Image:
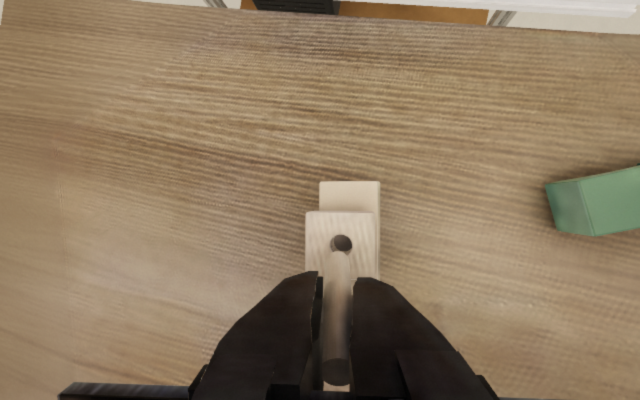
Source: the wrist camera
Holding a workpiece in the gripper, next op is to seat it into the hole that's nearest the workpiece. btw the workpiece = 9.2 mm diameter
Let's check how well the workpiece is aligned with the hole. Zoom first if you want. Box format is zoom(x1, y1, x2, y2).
zoom(280, 200, 410, 330)
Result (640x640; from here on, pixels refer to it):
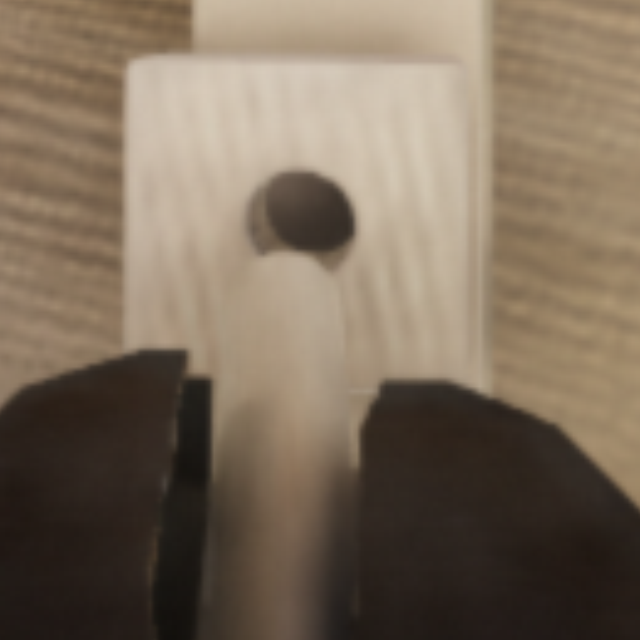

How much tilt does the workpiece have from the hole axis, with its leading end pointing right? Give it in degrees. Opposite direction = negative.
-6.3

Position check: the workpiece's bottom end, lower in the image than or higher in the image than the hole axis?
lower

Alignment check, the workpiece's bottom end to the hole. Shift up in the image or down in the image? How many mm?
4.4 mm up

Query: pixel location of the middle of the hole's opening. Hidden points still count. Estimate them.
[299, 225]

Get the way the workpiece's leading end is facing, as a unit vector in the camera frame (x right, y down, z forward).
[0.06, -0.35, 0.94]

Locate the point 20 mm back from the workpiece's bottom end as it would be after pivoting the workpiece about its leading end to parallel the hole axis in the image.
[248, 364]

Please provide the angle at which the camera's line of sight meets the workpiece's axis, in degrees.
32.6

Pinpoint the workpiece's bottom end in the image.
[283, 300]

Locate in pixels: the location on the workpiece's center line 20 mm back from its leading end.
[284, 465]

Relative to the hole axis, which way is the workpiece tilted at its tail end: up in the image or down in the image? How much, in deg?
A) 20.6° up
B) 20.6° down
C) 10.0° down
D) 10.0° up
B

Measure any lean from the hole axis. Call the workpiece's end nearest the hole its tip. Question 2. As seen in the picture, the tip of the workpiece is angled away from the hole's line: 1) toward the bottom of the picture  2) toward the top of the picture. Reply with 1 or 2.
2

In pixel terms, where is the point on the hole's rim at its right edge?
[355, 227]

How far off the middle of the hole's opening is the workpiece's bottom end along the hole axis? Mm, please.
Can't tell exactly when looking along the axis: roughly 4 to 17 mm. A side view would settle it.

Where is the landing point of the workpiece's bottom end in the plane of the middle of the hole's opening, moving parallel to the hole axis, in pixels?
[295, 276]
